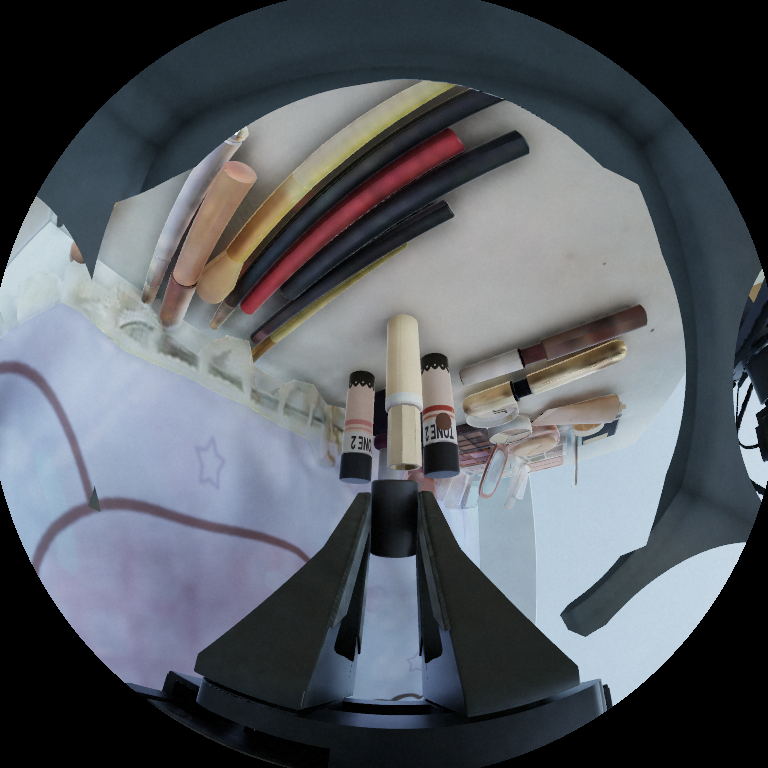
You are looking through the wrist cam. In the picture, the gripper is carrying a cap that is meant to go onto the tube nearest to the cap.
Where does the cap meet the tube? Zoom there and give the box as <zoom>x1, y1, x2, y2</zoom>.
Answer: <zoom>290, 360, 460, 530</zoom>
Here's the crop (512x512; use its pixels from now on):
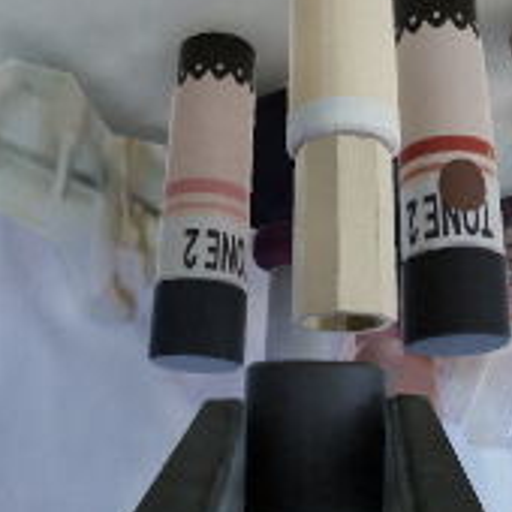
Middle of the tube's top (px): (344, 323)
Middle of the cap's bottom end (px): (316, 364)
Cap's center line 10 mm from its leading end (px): (315, 440)
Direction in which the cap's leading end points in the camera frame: [0.02, -0.91, 0.40]
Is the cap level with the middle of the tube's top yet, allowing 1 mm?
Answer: No
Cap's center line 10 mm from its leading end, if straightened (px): (315, 439)
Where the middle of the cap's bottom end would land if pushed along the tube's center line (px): (317, 316)
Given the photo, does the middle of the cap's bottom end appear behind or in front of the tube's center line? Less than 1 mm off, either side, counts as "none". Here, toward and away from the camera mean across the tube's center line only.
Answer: In front
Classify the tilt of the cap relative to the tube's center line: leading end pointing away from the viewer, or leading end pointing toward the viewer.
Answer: Toward
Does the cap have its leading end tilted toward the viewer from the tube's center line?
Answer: Yes
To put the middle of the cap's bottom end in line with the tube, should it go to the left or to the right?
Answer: Right
